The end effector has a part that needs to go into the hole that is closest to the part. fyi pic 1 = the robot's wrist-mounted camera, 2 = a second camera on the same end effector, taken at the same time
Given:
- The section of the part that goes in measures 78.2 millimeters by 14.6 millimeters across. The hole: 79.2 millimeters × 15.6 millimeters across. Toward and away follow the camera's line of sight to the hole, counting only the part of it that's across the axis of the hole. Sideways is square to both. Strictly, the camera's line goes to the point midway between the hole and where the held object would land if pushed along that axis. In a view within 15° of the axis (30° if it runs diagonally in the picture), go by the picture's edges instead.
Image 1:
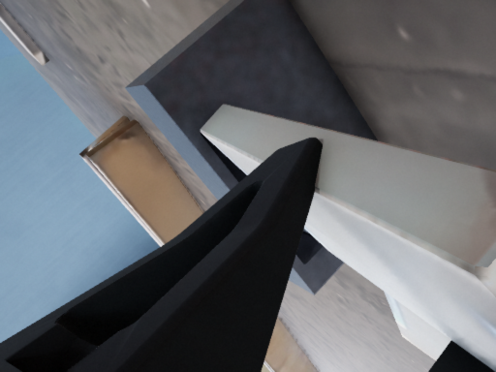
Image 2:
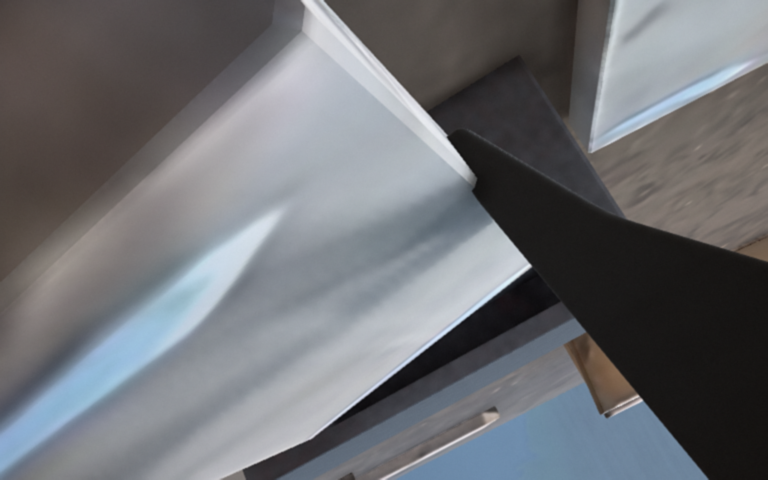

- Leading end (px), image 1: (278, 180)
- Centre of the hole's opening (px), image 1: (268, 191)
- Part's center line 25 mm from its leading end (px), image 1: (301, 193)
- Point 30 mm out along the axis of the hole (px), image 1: (304, 202)
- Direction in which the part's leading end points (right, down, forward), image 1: [-0.29, -0.20, 0.94]
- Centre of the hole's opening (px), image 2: (442, 332)
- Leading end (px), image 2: (408, 327)
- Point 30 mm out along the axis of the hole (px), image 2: (410, 317)
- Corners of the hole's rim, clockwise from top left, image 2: (306, 376), (561, 232), (592, 283), (329, 428)
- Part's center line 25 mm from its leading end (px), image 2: (379, 330)
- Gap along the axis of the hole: 11 mm
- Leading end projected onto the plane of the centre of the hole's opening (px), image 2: (420, 332)
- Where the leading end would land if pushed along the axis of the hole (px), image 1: (266, 177)

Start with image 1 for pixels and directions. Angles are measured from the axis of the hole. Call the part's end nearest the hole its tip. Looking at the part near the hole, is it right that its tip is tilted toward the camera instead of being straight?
No

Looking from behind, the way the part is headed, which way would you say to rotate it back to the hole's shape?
Clockwise.

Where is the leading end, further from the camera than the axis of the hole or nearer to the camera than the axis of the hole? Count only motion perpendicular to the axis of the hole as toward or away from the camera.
Nearer

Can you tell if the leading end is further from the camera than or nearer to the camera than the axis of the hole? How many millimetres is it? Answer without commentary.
3 mm nearer

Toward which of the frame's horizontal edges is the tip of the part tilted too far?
Toward the top edge
